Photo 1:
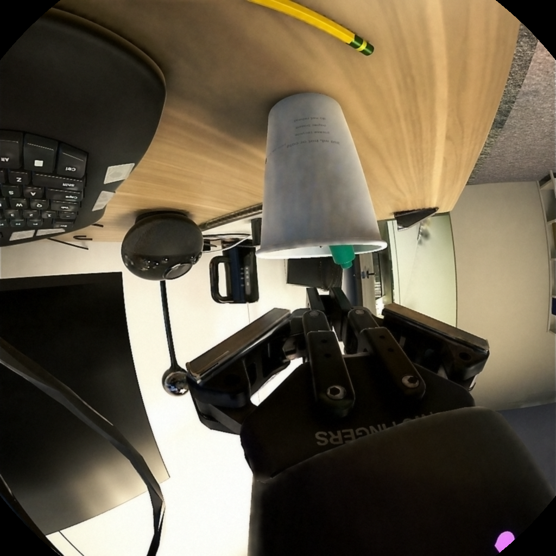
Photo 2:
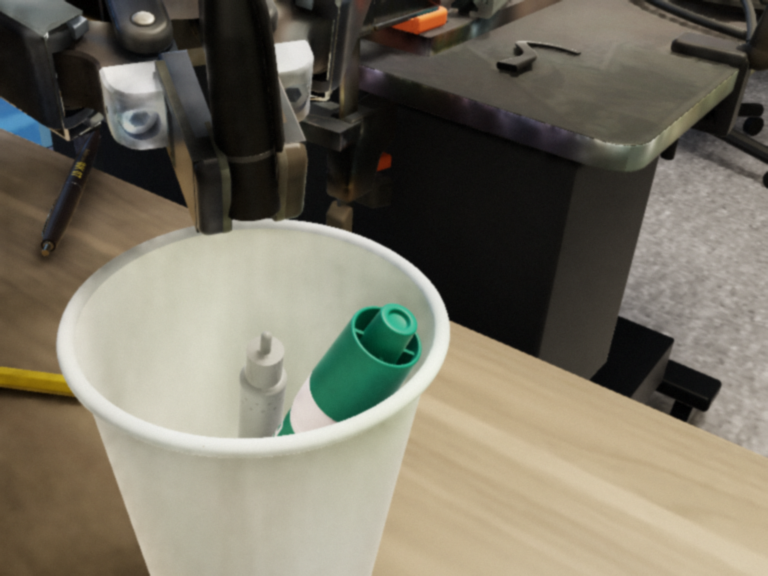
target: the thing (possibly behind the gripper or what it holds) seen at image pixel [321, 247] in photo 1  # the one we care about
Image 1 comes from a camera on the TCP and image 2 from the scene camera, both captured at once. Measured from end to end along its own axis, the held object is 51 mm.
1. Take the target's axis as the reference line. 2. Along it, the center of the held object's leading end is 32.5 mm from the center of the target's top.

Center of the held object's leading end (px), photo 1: (322, 295)
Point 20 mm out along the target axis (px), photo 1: (324, 276)
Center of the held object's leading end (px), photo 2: (252, 207)
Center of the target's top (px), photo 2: (266, 332)
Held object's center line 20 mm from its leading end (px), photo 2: (242, 118)
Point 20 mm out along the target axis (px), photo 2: (265, 259)
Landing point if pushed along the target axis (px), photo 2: (255, 331)
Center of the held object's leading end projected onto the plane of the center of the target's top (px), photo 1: (318, 247)
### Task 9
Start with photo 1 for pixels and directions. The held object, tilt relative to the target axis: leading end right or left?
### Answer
Right
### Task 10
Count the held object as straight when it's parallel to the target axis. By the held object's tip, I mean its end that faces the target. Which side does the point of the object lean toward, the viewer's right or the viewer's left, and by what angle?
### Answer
The viewer's right, 3°
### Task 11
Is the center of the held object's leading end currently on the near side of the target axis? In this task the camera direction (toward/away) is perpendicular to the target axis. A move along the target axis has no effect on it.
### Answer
Yes
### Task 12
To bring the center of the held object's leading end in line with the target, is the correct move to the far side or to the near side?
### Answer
Far side
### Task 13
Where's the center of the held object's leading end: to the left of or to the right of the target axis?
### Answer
Left
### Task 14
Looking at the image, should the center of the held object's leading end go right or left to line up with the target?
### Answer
Right
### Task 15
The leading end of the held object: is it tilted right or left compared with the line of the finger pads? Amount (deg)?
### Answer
Unclear from this view: probably between 10 deg left and 29 deg right. I'd look again from closer, or from another side.
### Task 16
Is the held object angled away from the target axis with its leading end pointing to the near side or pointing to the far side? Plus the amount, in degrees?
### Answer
4 deg to the far side
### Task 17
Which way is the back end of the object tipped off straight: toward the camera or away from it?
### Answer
The back end is tipped toward the camera.
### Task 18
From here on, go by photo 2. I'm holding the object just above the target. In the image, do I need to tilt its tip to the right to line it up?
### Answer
No
